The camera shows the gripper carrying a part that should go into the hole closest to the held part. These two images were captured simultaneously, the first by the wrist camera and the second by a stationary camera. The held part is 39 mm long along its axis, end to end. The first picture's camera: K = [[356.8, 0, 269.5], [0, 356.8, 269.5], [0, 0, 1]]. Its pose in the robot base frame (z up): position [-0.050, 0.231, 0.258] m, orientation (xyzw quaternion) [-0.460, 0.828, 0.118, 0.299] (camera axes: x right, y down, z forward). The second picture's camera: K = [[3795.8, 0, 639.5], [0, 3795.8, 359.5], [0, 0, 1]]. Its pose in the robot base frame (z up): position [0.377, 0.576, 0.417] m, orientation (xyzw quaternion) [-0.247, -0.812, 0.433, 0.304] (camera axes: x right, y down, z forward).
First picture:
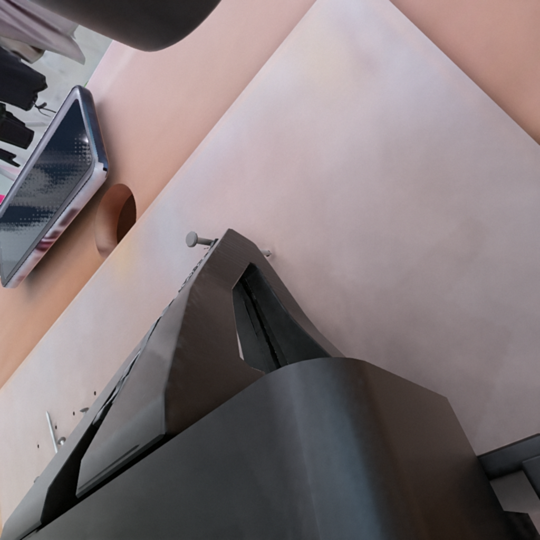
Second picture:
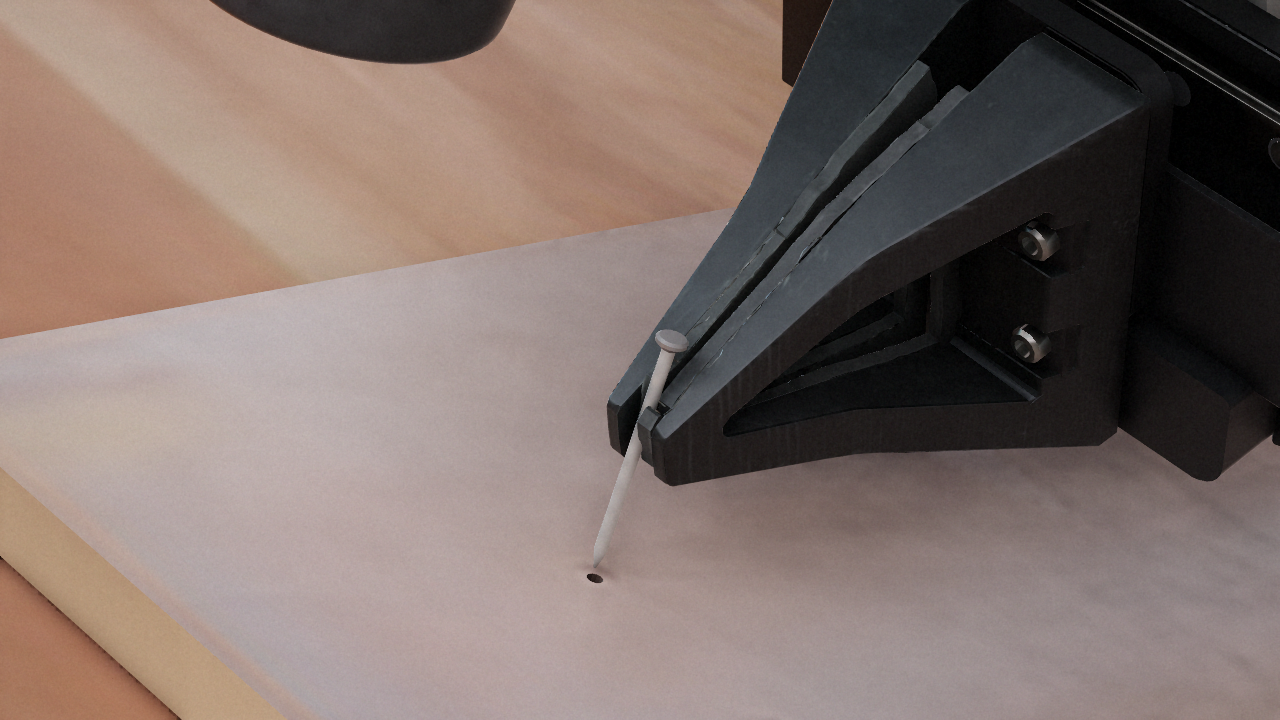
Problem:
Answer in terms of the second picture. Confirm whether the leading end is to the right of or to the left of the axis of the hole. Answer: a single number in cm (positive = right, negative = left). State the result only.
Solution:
-0.05

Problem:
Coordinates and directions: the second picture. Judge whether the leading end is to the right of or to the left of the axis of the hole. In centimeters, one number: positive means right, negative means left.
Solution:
-0.05

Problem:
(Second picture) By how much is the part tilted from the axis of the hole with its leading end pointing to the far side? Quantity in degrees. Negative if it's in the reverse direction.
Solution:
1

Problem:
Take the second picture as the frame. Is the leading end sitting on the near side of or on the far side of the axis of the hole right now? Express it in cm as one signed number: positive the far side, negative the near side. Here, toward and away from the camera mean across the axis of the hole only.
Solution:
0.22

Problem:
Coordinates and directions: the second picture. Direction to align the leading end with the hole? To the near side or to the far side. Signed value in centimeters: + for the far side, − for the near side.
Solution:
-0.22

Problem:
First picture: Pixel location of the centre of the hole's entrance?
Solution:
(267, 253)

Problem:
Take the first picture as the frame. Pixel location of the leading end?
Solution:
(271, 253)

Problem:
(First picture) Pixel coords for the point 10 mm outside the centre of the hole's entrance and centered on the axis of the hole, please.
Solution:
(250, 250)

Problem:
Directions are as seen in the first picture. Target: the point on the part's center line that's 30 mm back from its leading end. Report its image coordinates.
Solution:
(211, 243)

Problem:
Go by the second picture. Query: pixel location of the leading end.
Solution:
(594, 567)

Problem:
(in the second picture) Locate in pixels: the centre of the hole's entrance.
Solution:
(594, 578)

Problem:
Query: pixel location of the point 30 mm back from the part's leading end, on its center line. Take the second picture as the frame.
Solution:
(655, 388)

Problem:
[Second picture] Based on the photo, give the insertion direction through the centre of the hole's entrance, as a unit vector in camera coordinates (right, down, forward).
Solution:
[-0.28, 0.85, 0.44]

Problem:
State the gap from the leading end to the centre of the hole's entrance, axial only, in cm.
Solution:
0.05 cm

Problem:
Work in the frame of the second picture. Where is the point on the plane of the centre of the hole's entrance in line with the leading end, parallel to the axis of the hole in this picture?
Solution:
(593, 569)

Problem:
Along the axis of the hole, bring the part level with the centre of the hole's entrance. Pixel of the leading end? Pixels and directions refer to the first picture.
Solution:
(272, 253)
